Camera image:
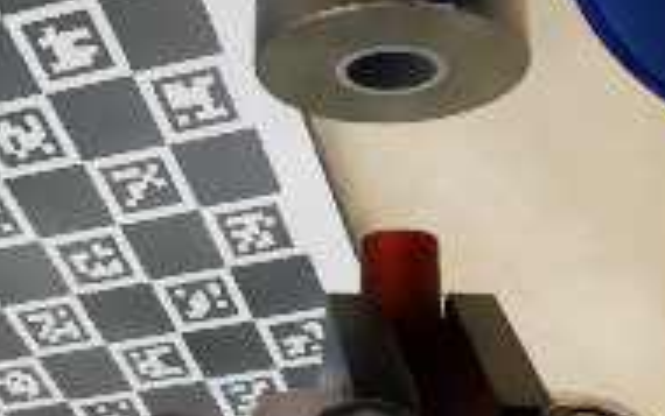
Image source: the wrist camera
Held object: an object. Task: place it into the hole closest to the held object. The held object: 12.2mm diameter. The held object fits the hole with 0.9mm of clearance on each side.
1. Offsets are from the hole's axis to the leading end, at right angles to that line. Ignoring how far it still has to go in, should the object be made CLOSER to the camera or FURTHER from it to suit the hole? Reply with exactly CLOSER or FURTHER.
CLOSER
